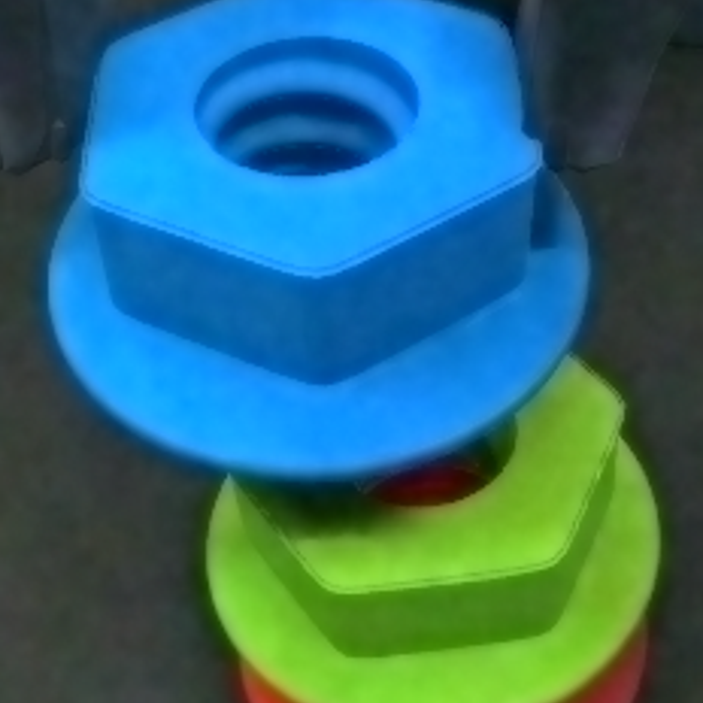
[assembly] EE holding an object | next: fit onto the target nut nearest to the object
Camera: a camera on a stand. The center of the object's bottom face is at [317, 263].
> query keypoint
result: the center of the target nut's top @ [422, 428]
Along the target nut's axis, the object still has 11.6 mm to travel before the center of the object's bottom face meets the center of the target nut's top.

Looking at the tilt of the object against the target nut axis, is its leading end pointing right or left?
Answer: Left

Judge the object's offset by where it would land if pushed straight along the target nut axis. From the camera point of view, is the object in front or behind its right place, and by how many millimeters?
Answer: Behind, 4.9 mm

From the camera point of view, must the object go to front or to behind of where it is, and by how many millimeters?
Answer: To front, 4.9 mm

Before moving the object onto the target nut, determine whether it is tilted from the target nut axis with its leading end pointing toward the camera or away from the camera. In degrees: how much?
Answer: Away, 3.7°

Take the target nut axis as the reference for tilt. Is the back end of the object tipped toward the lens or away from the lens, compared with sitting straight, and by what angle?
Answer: Toward the lens, 3.7°
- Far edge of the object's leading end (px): [303, 98]
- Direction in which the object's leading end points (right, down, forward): [0.04, 0.68, 0.73]
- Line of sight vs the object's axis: 44.5°
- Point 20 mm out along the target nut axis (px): [401, 198]
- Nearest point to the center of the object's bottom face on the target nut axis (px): [411, 305]
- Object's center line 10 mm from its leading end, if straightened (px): [297, 136]
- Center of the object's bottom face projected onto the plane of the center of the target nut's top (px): [337, 385]
